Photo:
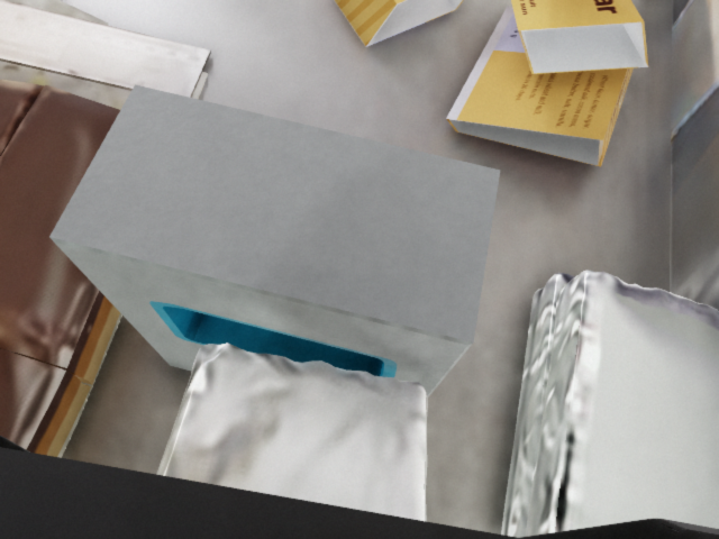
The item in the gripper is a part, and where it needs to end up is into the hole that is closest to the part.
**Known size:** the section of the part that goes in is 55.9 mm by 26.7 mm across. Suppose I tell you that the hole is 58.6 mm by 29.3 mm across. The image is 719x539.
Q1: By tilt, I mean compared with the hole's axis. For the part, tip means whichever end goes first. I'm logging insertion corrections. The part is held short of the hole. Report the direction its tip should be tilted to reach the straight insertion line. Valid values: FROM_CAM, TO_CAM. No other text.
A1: TO_CAM
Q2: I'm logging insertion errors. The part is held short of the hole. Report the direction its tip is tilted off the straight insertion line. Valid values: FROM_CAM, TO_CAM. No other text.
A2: FROM_CAM
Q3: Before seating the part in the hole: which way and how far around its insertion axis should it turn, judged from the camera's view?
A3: counterclockwise 6°
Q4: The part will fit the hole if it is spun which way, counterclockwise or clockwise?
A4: counterclockwise
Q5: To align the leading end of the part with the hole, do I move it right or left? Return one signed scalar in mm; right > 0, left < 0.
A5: -11.4
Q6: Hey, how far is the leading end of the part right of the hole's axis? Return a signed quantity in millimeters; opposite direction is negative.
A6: 11.4
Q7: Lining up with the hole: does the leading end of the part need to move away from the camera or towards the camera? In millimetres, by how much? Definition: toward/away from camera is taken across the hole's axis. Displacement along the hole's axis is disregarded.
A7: 6.6 mm away
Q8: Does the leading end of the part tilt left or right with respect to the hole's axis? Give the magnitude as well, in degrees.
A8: 4° left
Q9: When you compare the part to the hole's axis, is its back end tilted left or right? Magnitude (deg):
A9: 4° right
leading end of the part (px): (312, 381)
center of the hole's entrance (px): (276, 348)
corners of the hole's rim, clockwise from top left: (158, 302), (387, 360), (377, 388), (185, 339)
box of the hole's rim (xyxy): [158, 302, 387, 388]
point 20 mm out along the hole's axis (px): (253, 422)
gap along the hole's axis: 7.3 mm
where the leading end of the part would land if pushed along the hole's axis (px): (320, 354)
